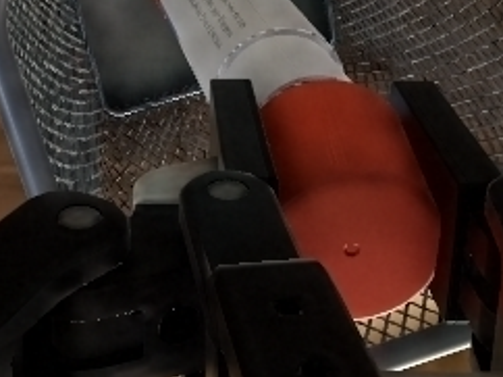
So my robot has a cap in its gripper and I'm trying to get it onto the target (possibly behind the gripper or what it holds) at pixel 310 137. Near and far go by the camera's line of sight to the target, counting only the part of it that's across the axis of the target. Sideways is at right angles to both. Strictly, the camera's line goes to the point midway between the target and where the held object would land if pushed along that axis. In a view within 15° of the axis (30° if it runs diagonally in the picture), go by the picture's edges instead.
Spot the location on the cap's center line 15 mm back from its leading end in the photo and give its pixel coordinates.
(338, 204)
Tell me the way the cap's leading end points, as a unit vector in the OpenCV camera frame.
[0.02, -0.39, 0.92]
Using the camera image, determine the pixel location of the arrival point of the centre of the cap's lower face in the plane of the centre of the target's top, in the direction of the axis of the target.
(308, 129)
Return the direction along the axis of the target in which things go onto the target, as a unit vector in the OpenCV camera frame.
[-0.14, -0.31, 0.94]
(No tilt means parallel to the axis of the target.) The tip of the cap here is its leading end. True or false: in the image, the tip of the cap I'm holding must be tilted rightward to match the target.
False
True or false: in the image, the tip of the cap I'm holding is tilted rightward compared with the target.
True
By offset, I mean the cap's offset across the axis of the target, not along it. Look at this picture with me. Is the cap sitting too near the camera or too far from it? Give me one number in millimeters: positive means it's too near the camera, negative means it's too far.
+2 mm
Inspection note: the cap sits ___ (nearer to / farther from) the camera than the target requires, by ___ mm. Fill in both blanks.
Nearer to, 2 mm
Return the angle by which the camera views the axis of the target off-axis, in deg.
32
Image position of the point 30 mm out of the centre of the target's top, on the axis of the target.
(375, 230)
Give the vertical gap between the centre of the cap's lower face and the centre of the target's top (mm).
8
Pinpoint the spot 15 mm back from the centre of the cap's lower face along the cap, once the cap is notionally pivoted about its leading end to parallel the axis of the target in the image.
(355, 196)
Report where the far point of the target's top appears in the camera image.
(343, 183)
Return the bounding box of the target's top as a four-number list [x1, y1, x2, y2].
[246, 75, 375, 195]
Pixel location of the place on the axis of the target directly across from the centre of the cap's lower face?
(325, 158)
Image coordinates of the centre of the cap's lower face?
(323, 150)
